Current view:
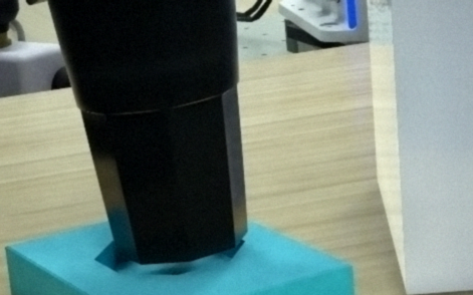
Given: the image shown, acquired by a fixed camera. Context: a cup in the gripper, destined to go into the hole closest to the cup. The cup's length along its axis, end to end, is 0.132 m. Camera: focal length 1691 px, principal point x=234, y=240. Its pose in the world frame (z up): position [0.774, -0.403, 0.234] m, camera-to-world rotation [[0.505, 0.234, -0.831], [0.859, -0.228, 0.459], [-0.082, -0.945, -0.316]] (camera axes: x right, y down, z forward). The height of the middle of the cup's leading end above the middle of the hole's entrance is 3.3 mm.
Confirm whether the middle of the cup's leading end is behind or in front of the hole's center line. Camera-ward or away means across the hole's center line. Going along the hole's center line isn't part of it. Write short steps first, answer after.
Leading end at x=183, y=244, hole at x=170, y=250
Gap along the axis ≈ 3.3 mm
Pushed straight in, it lands at x=183, y=251
Its miss has a component of 2.8 px toward the viewer
Scale that way ≈ 0.78 px/mm
Offset = 2.8 / 0.78 = 3.6 mm
Final answer: In front
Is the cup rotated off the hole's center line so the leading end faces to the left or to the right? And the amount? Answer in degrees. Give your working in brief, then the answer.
Leading end at x=183, y=244
50 mm back along its center line: x=163, y=124
If it were straight, that would be at x=171, y=125
The difference has a component of 8.0 px to the left
At about 2.52 px/mm, that's 8.0 / 2.52 = 3.2 mm
Its back end leans asin(3.2 / 50) = 4° that way, so its leading end points to the right
Final answer: Right, 4 deg
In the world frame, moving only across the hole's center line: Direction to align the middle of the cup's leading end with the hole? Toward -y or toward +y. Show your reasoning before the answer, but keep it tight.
Move to the right ≈ -5.6 mm, along [0.45, 0.89, 0.00]
Move away from the viewer ≈ 3.6 mm, along [-0.89, 0.45, 0.00]
y: -5.6 × 0.89 + 3.6 × 0.45 = -3.4 mm
Final answer: -y
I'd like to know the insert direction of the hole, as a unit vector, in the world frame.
[0.00, 0.00, -1.00]
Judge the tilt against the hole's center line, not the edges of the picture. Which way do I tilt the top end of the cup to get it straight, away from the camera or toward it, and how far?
Toward the camera, 2 degrees
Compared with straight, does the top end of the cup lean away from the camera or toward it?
away
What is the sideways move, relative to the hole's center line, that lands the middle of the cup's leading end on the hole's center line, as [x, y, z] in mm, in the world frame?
[-5.8, -3.3, 0.0]
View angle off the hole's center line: 71 deg
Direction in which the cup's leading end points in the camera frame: [0.15, 0.95, 0.28]
